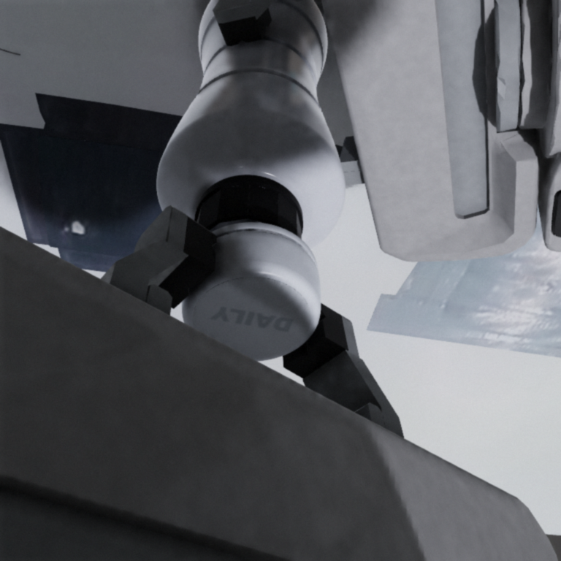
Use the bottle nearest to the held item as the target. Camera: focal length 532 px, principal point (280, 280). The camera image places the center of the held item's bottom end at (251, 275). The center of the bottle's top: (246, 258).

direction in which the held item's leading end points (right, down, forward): [-0.05, -0.67, 0.74]
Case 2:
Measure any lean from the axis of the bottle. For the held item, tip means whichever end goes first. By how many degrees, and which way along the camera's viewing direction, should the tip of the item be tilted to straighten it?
4° toward the camera
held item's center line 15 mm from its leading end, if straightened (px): (248, 313)
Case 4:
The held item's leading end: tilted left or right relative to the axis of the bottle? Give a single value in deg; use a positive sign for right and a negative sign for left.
-3
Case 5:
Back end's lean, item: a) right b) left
a
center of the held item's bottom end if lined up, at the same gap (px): (245, 275)
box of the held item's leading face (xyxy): [183, 221, 317, 322]
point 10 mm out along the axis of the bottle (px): (244, 281)
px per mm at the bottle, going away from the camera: 2.3
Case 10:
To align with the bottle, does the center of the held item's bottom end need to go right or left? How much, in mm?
left, 2 mm
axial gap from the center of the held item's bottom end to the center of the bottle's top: 7 mm
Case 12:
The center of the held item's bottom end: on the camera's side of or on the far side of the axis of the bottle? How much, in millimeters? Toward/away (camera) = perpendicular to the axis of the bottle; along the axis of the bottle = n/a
0 mm
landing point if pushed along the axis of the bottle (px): (252, 259)
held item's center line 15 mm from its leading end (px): (251, 311)
